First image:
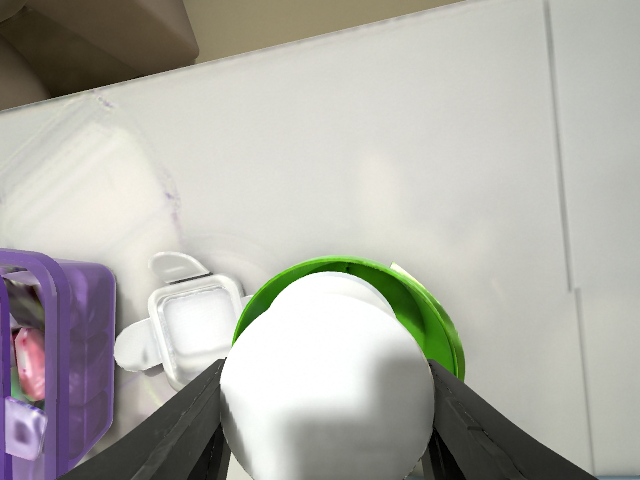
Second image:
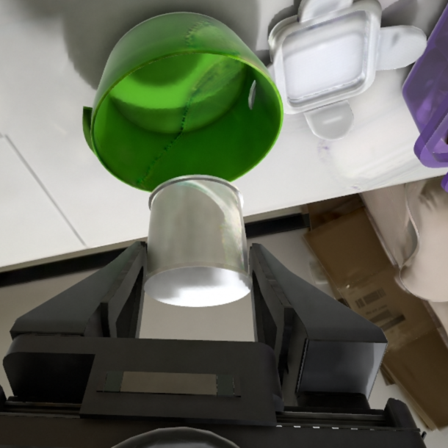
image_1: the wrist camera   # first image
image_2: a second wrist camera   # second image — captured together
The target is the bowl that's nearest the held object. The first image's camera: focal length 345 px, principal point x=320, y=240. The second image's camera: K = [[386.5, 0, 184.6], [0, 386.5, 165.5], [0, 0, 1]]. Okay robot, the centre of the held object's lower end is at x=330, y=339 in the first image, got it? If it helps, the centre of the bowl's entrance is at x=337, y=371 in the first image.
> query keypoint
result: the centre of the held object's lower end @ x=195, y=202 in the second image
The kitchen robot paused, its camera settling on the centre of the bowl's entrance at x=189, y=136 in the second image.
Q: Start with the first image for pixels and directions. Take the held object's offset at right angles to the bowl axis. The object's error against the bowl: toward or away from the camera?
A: Toward
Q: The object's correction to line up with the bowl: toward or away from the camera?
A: Away
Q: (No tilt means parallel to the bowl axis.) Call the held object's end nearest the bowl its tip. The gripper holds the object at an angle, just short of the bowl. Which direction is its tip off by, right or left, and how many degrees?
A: Left, 6 degrees
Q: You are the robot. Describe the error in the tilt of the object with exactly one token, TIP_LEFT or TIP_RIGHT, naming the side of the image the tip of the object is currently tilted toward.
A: TIP_LEFT
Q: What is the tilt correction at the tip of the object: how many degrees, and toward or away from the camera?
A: 6° toward the camera
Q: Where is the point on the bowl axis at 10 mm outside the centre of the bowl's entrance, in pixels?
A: x=333, y=382
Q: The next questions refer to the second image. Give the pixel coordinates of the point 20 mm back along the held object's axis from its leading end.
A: x=196, y=236
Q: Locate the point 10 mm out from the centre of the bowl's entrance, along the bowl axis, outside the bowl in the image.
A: x=191, y=149
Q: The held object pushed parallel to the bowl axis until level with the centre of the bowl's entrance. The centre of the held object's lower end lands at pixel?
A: x=189, y=166
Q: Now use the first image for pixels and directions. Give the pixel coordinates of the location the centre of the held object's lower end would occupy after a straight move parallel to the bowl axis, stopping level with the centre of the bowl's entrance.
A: x=339, y=318
